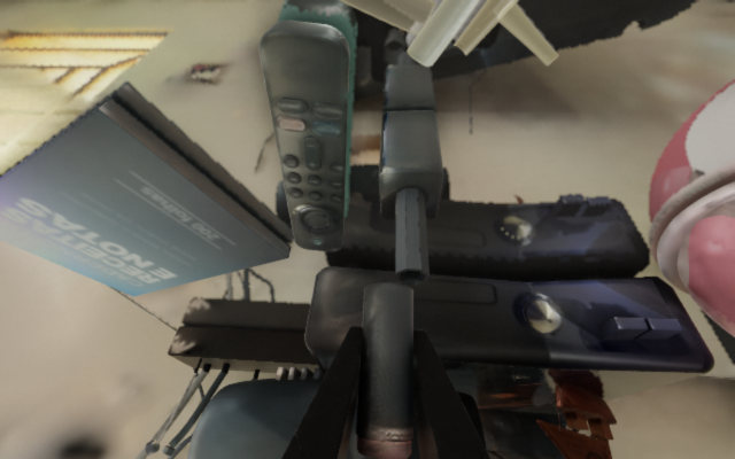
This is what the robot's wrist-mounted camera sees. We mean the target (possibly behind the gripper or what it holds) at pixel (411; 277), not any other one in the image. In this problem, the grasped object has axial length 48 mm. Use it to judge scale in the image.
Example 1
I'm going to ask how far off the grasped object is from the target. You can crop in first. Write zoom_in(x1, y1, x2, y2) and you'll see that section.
zoom_in(260, 229, 490, 459)
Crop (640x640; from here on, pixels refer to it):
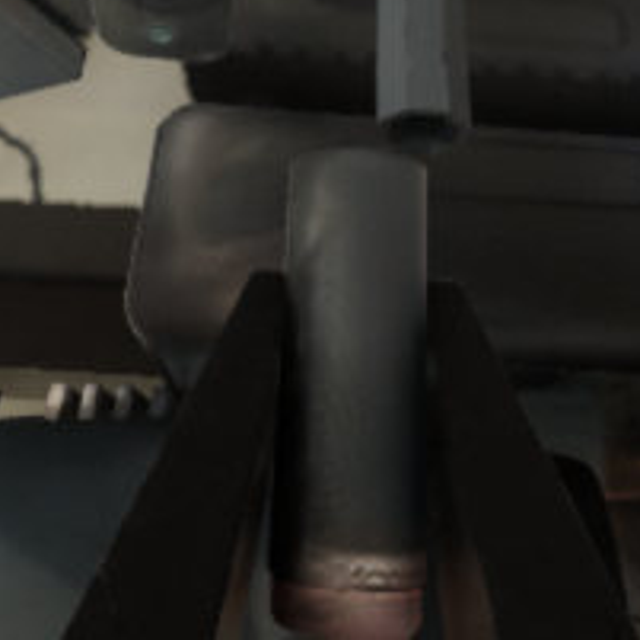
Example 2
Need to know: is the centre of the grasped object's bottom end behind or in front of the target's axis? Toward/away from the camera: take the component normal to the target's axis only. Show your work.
Leading end at [357, 169], target at [422, 133]
Gap along the axis ≈ 6.4 mm
Pushed straight on, it lands at [359, 125]
Its miss has a component of 6.9 px toward the viewer
Scale that way ≈ 3.74 px/mm
Offset = 6.9 / 3.74 = 1.8 mm
Final answer: In front
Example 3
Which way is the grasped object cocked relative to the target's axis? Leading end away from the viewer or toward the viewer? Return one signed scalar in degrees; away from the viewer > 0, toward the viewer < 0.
-9
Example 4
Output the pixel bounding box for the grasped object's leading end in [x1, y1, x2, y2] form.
[290, 148, 425, 188]
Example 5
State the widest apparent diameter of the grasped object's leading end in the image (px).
135
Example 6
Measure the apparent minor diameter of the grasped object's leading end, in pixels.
40
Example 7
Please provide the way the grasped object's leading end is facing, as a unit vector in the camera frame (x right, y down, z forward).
[0.06, -0.88, 0.47]
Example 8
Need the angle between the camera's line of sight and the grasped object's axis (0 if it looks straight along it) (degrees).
73
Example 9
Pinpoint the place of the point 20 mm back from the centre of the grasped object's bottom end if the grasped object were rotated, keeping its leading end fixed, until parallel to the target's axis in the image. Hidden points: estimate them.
[353, 332]
